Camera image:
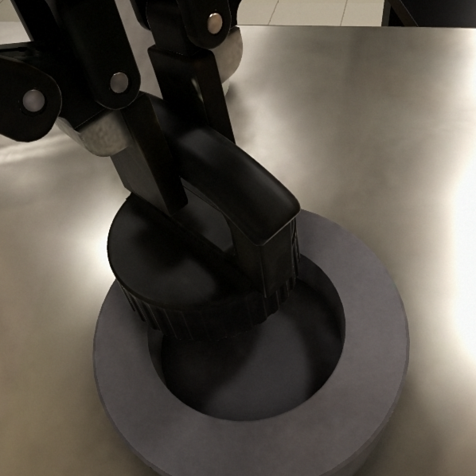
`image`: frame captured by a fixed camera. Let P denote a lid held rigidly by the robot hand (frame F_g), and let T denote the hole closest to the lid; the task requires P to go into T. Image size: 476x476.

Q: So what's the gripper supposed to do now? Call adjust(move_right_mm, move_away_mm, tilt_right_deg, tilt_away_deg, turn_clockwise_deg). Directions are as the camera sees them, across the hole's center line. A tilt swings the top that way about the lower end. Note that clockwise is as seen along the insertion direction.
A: adjust(6.4, -27.4, 0, -1, 0)
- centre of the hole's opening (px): [243, 320]
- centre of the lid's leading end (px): [210, 261]
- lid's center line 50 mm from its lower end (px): [182, 167]
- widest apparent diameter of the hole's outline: 199 px
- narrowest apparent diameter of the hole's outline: 178 px
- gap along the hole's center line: 2 mm
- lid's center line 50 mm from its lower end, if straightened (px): [182, 169]
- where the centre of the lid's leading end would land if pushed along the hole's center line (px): [210, 264]
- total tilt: 1°
